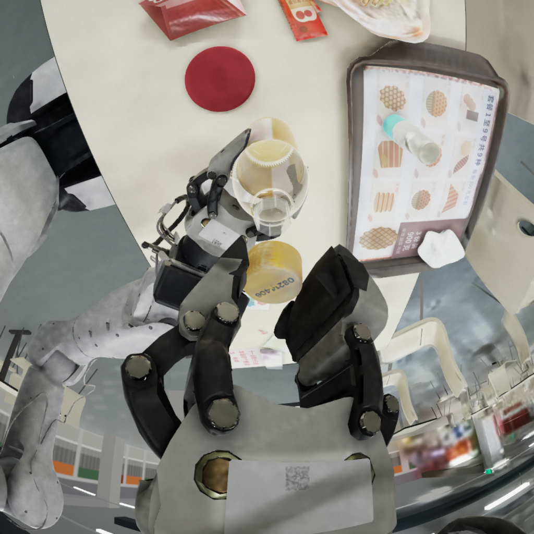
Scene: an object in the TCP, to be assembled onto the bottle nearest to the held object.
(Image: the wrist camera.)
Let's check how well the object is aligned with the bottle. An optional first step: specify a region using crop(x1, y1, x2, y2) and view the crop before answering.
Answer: crop(200, 160, 340, 300)
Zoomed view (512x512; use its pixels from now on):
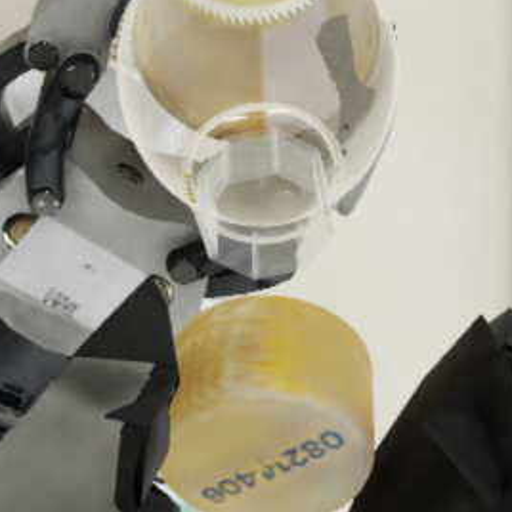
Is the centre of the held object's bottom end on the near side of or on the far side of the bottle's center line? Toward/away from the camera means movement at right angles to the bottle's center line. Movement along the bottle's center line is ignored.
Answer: Near side
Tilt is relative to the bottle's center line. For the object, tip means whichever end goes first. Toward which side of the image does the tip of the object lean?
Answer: Right
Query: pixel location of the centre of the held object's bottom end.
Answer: (268, 371)
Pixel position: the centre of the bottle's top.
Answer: (265, 226)
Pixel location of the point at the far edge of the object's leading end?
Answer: (271, 440)
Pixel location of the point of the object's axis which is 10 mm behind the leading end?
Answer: (265, 425)
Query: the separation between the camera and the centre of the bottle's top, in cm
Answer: 16.7 cm
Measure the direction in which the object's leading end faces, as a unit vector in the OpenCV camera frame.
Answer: [0.05, -0.72, 0.69]
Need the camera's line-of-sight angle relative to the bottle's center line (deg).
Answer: 36
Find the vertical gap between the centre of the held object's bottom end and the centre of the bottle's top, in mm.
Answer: 38.0
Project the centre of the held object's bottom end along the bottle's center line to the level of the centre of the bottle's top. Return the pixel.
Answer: (259, 213)
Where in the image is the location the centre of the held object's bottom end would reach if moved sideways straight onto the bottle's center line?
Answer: (274, 385)
